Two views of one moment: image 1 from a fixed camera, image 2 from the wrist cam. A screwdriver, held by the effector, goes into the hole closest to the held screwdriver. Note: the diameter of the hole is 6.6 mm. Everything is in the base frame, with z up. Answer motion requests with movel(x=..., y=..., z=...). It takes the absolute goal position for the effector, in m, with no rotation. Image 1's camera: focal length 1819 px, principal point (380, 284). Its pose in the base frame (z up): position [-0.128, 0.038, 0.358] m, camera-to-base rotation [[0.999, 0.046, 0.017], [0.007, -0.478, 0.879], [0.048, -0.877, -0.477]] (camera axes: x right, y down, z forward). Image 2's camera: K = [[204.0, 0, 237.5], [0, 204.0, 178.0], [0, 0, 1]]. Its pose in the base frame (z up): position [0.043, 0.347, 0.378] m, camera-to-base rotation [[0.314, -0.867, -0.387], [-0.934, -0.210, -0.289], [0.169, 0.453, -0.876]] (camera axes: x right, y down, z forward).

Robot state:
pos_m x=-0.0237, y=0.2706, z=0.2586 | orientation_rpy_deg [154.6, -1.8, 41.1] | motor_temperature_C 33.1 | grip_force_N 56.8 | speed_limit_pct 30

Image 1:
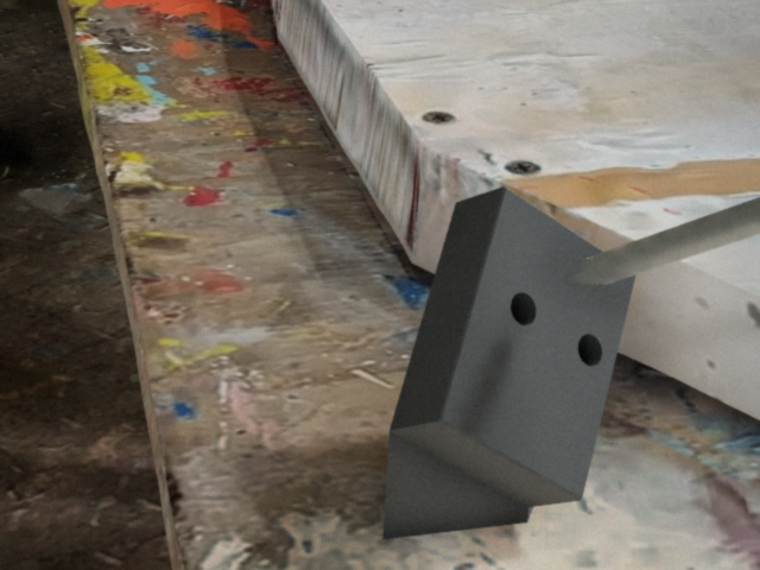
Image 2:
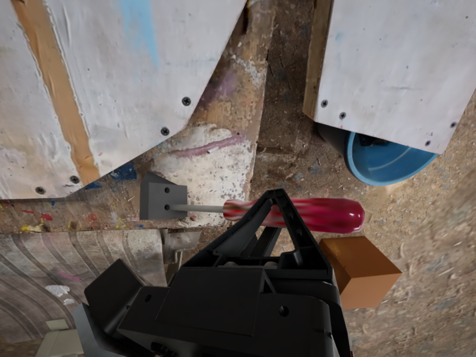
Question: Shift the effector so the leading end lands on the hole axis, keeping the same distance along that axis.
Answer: movel(x=-0.0245, y=0.2676, z=0.2563)
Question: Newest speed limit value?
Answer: 30%
